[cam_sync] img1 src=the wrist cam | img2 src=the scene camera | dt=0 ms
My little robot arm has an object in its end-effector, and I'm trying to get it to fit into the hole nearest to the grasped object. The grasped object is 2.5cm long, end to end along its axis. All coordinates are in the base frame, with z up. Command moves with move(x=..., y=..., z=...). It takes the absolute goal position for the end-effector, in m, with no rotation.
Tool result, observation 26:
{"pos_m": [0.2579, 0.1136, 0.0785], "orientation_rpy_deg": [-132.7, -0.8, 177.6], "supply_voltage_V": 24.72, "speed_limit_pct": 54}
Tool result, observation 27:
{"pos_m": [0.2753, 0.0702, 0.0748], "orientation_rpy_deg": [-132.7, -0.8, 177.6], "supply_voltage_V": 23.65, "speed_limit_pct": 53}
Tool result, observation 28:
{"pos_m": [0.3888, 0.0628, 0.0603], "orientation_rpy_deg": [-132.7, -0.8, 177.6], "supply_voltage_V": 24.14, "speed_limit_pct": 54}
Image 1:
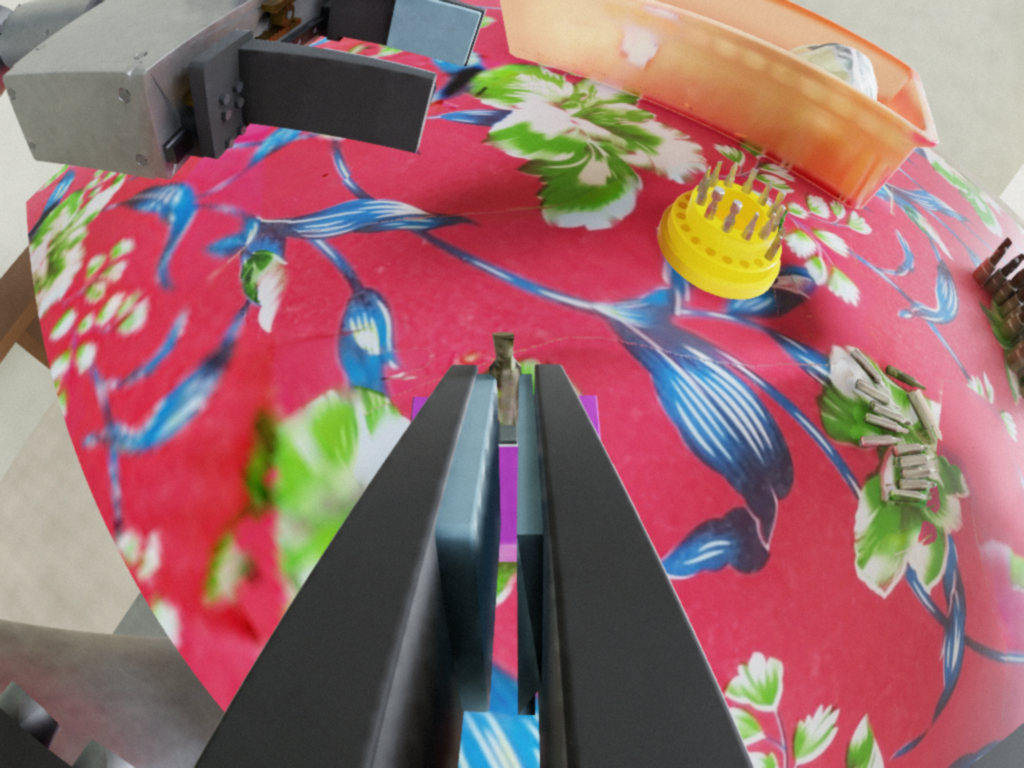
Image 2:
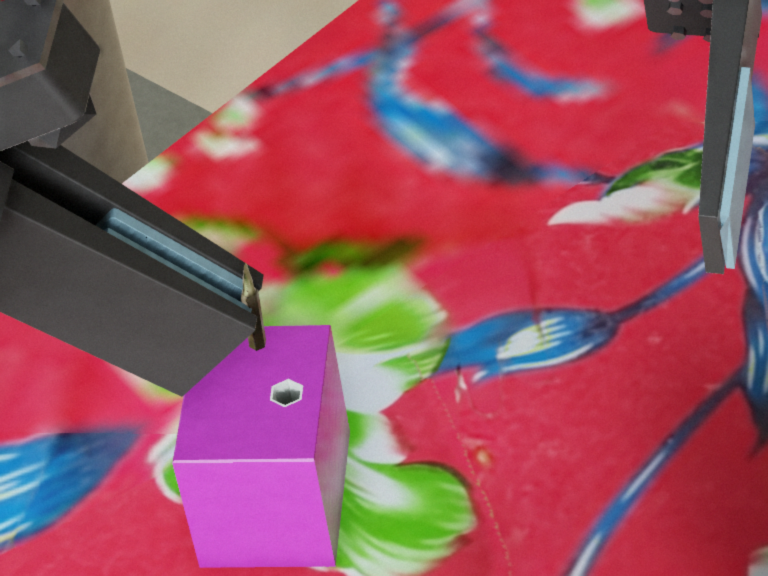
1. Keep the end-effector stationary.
move(x=0.3888, y=0.0628, z=0.0603)

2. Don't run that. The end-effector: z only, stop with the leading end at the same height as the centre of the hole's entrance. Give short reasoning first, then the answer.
Now at [0.3888, 0.0628, 0.0603]
Move by [0.0000, 0.0000, -0.0173]
x: 0.3888 + 0.0000 = 0.3888
y: 0.0628 + 0.0000 = 0.0628
z: 0.0603 - 0.0173 = 0.0430
Answer: move(x=0.3888, y=0.0628, z=0.0430)
